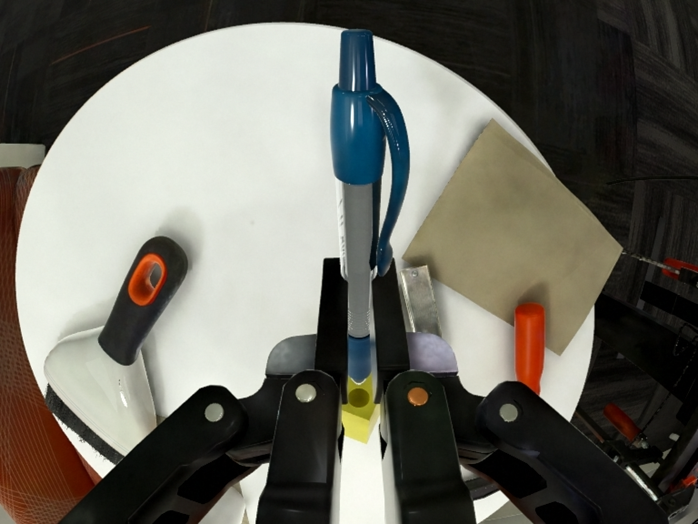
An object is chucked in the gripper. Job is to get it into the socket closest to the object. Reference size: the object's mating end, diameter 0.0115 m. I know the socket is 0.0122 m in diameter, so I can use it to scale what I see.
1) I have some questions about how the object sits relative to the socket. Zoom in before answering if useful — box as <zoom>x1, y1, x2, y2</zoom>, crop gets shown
<zoom>310, 320, 430, 440</zoom>
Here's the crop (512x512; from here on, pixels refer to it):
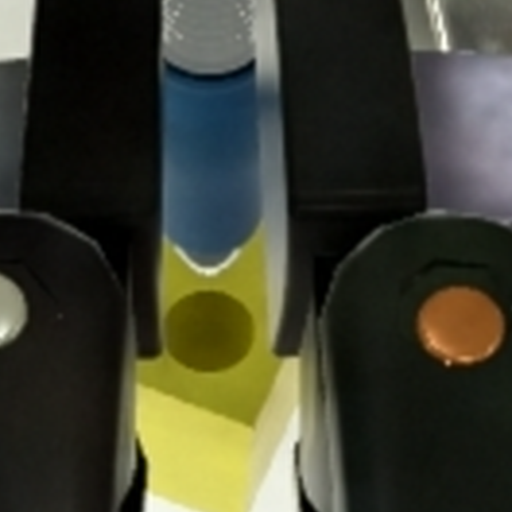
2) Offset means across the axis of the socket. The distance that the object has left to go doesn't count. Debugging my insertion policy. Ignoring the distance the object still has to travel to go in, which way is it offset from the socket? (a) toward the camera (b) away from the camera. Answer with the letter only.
a
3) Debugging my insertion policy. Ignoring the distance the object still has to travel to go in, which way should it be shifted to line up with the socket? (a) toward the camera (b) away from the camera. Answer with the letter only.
b
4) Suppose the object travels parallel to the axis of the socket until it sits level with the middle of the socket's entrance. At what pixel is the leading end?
(206, 350)
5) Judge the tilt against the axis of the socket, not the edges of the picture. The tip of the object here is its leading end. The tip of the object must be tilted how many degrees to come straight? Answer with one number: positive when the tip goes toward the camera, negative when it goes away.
+7°
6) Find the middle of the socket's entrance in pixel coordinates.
(208, 330)
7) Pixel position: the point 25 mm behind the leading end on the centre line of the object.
(210, 170)
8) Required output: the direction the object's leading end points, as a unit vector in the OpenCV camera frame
[0.02, 0.66, 0.75]
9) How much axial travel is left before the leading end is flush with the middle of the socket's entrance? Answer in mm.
26 mm
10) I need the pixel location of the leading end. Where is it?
(208, 258)
